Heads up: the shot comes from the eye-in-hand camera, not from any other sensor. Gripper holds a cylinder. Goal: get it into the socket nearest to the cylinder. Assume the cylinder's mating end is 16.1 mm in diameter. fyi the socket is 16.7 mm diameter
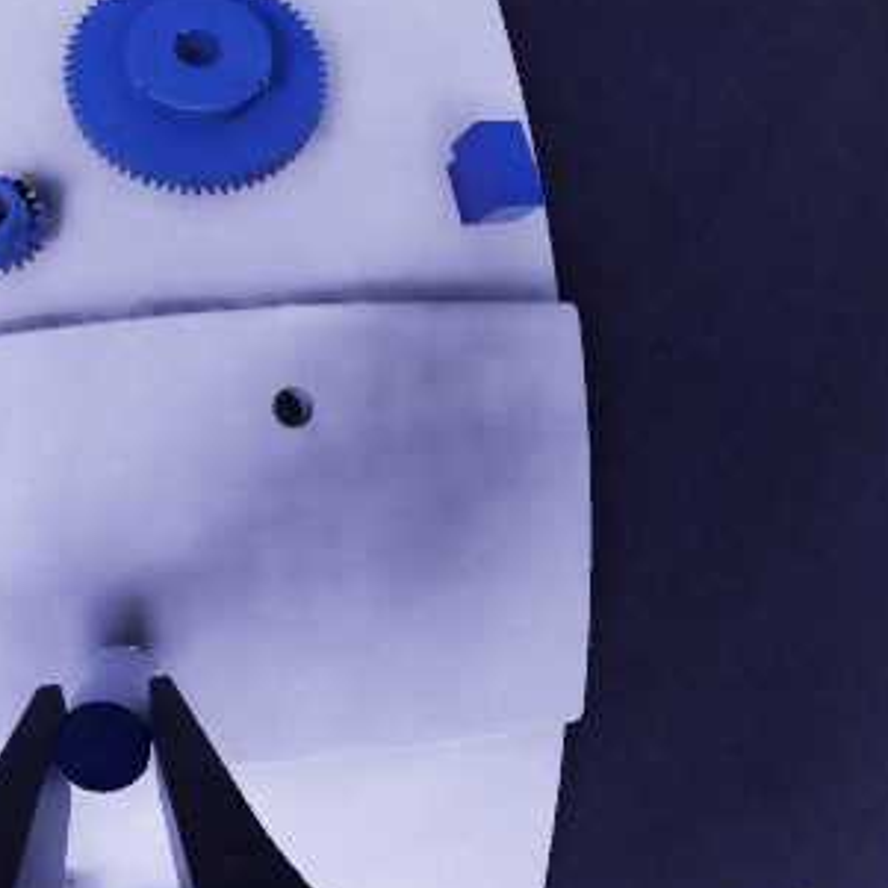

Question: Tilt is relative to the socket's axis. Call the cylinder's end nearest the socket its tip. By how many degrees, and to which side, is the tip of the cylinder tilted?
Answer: 2° to the right

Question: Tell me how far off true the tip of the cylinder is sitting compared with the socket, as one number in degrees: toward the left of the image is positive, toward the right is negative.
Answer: -2°

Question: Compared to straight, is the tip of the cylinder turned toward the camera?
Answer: No

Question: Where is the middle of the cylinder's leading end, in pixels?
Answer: (121, 679)

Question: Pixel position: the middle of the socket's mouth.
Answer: (122, 680)

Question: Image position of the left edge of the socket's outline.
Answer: (85, 674)

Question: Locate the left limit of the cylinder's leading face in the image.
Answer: (86, 674)

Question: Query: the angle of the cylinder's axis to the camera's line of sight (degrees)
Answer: 14 degrees

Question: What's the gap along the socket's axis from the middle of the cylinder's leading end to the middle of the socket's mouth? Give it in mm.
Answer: 4.4 mm

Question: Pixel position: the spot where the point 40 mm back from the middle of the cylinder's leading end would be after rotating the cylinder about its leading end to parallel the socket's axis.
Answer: (111, 749)

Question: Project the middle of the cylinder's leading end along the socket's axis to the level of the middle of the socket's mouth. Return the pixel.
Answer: (122, 673)
